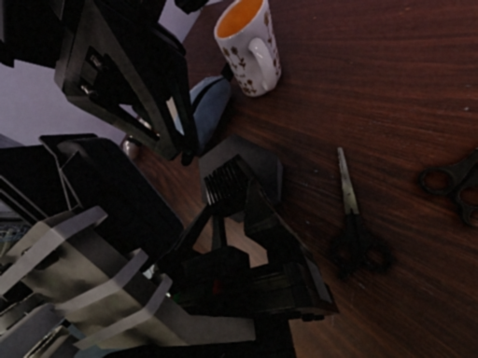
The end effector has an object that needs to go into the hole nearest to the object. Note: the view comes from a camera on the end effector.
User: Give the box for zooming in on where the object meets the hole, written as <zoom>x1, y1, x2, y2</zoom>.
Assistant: <zoom>170, 130, 300, 260</zoom>
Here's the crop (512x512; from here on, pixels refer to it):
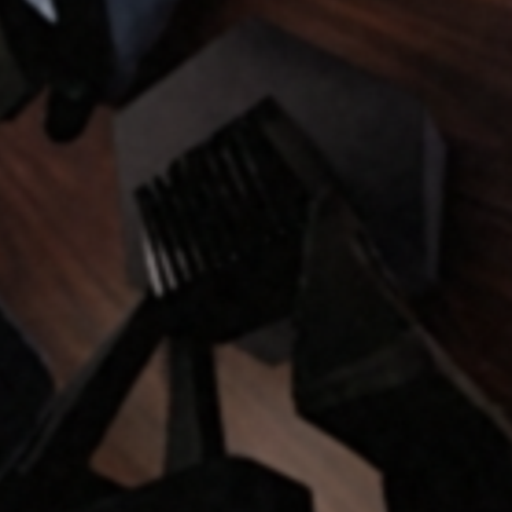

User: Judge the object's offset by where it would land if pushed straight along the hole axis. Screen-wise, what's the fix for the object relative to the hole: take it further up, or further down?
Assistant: Take it further up on the screen.

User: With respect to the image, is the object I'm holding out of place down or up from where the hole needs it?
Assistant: down

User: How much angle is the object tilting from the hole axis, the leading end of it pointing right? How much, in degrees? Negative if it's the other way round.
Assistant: 0

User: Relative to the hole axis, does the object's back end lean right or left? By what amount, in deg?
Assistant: 0°

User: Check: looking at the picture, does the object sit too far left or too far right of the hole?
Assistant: Too far right

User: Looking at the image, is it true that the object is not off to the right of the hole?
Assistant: No

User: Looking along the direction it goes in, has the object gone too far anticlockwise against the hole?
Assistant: No

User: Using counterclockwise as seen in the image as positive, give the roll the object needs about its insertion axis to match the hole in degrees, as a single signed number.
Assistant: 3

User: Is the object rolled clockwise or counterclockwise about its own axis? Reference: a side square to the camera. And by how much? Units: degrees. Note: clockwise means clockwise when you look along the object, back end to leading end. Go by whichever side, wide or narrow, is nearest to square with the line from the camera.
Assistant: clockwise, 25°

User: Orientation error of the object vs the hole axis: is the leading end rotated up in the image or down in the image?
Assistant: up

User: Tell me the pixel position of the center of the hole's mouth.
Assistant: [262, 199]

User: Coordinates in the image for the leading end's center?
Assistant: [244, 232]

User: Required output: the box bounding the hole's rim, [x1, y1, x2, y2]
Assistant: [158, 86, 373, 304]

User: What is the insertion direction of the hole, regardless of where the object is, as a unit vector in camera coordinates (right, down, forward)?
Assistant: [0.21, -0.16, 0.96]

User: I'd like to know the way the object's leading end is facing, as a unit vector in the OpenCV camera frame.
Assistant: [0.21, -0.31, 0.93]

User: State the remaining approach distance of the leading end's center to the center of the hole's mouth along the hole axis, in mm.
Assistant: Hard to tell at this size: roughly 26 to 47 mm. A closer look would settle it.

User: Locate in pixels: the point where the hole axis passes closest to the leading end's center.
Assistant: [231, 222]

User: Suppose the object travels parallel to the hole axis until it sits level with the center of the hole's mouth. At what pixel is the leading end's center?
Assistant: [273, 208]

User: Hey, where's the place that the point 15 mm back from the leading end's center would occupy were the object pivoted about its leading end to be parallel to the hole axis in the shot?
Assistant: [229, 245]
